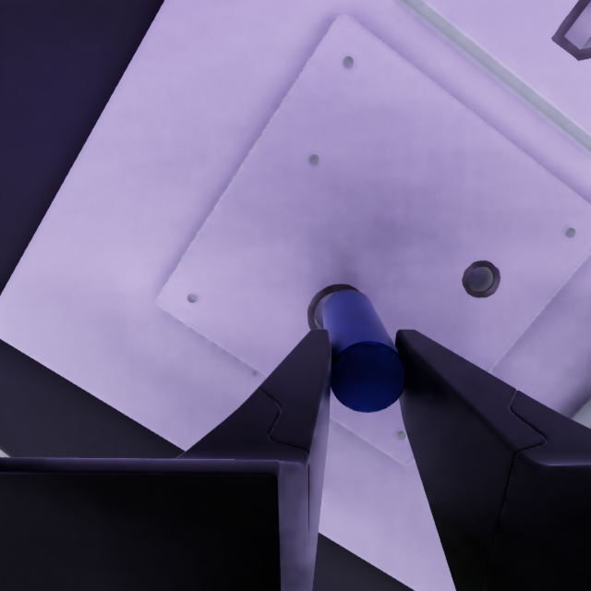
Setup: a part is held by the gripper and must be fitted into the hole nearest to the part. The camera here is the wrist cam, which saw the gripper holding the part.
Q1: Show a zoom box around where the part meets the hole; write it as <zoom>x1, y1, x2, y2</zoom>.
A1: <zoom>240, 200, 430, 390</zoom>
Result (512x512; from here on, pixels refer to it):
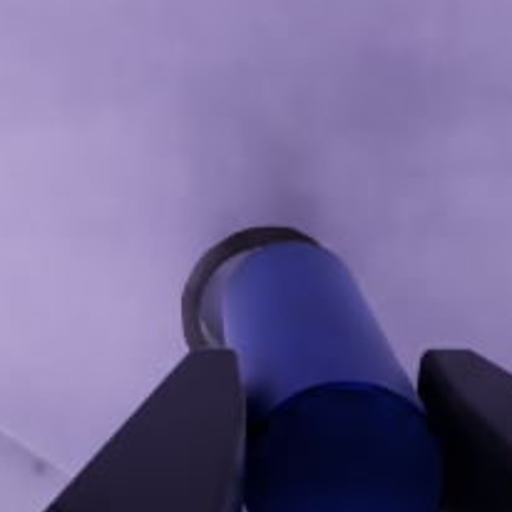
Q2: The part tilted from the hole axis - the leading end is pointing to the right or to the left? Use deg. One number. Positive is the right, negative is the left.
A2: 1
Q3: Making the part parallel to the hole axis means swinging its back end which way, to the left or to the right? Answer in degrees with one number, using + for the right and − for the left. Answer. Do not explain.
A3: 1
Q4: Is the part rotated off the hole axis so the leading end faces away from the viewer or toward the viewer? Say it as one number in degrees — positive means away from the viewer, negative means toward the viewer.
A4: 0
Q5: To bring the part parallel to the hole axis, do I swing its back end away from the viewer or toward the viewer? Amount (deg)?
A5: 0°
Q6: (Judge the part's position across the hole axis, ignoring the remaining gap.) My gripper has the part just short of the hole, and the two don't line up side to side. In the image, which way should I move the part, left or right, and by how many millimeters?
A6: Left, 3.1 mm
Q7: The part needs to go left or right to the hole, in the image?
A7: Left
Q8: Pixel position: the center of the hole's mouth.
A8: (266, 312)
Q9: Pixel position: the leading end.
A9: (291, 307)
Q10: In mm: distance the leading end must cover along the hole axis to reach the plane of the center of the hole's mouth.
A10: 12.7 mm
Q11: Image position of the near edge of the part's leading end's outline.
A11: (270, 242)
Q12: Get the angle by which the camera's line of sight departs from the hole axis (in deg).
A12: 16°
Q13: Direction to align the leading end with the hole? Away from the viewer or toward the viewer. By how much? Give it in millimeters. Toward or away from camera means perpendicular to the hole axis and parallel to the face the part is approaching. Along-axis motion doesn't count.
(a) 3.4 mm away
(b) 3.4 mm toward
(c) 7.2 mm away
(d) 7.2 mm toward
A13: a
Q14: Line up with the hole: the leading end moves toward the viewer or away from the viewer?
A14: Away
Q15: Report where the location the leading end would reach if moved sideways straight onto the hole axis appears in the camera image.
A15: (274, 342)
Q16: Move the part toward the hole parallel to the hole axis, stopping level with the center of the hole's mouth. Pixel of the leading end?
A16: (281, 280)
